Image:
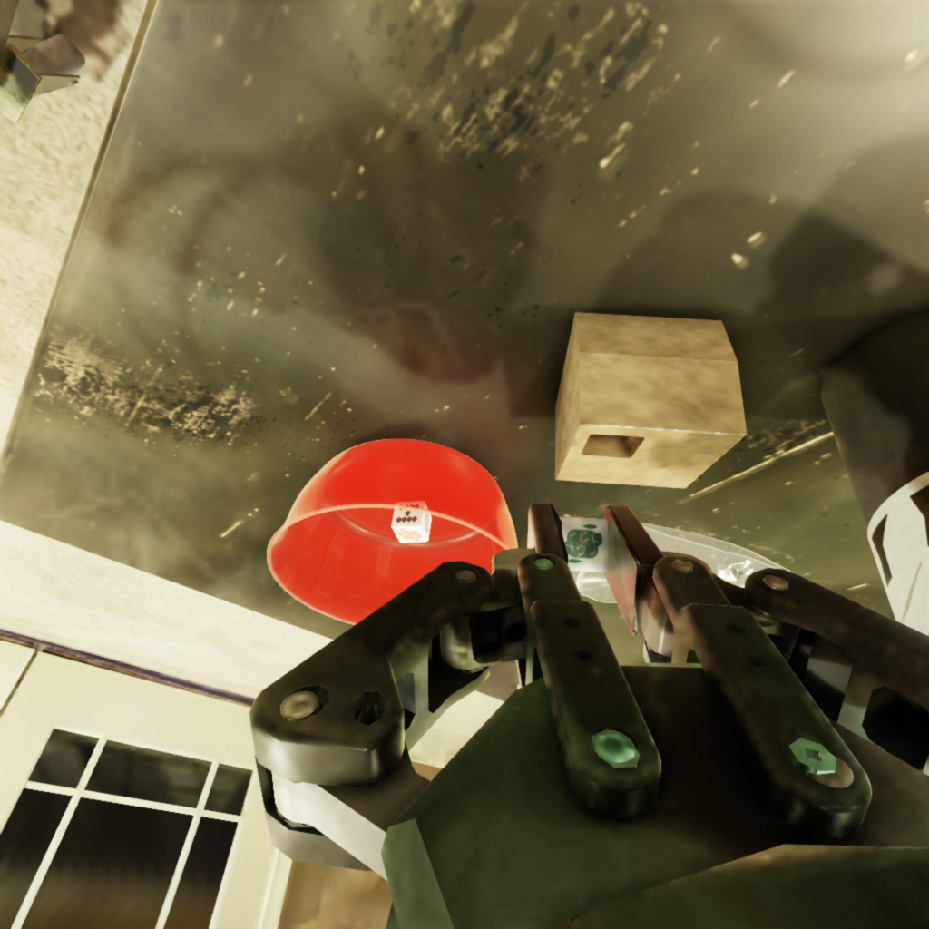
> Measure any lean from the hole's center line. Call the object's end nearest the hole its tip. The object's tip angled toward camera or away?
toward

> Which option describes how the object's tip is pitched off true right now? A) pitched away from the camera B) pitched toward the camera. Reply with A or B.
B

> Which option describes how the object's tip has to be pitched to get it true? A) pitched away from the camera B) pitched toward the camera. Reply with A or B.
A

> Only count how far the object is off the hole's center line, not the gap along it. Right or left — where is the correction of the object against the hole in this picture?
Right

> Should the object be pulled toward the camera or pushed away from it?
pushed

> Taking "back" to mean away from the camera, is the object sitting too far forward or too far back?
too far forward
